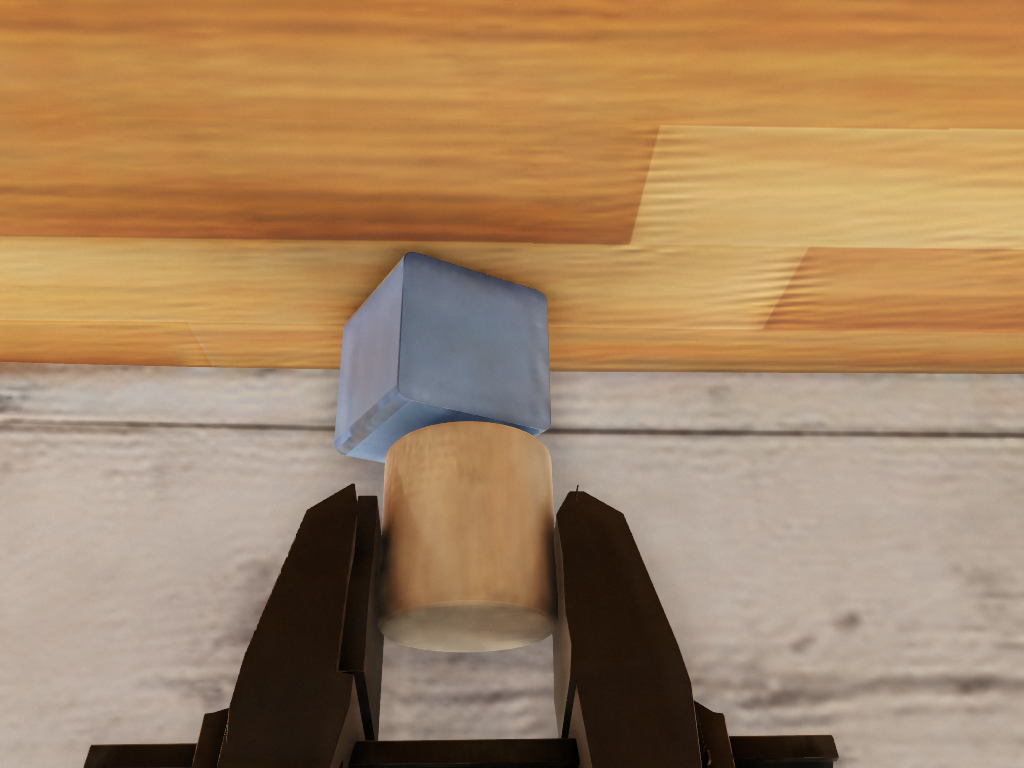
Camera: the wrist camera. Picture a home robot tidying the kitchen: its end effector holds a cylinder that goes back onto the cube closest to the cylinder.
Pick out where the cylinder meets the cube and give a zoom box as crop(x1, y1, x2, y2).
crop(210, 330, 640, 760)
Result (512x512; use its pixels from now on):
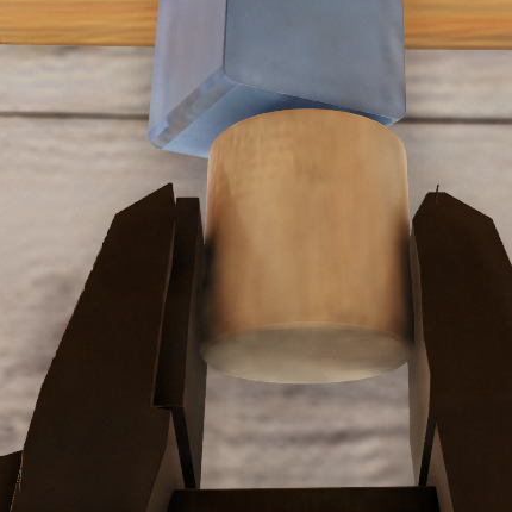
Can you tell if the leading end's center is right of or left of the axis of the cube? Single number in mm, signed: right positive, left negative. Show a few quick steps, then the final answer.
Leading end at [307, 151], cube at [273, 134]
Gap along the axis ≈ 4.3 mm
Pushed straight on, it lands at [308, 124]
Its miss has a component of 34.4 px right
Scale that way ≈ 6.65 px/mm
Offset = 34.4 / 6.65 = 5.2 mm
=> 5.2
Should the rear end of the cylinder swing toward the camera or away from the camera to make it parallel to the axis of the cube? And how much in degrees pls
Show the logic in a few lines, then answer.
Leading end at [307, 151]
30 mm back along its center line: [307, 354]
If it were straight, that would be at [304, 358]
The difference has a component of 3.5 px toward the camera
At about 1.42 px/mm, that's 3.5 / 1.42 = 2.5 mm
Its rear end leans asin(2.5 / 30) = 5° that way, so its leading end points away from the camera
=> 5° away
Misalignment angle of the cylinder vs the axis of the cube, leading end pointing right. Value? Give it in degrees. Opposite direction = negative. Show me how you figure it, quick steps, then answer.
Leading end at [307, 151]
30 mm back along its center line: [307, 354]
If it were straight, that would be at [304, 358]
The difference has a component of 2.8 px right
At about 7.46 px/mm, that's 2.8 / 7.46 = 0.4 mm
Its rear end leans asin(0.4 / 30) = 1° that way, so its leading end points left
=> -1
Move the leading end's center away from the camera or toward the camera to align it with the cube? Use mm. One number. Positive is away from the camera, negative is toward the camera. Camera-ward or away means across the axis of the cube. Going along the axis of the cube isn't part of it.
4.5
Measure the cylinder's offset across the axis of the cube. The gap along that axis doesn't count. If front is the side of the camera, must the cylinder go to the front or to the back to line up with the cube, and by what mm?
To the back, 4.5 mm.
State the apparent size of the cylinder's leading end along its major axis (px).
196
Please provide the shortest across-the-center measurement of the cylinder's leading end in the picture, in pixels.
86
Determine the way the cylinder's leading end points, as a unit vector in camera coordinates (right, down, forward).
[-0.02, -0.86, 0.50]
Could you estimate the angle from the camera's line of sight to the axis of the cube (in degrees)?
68
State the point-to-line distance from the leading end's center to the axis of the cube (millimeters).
6.8
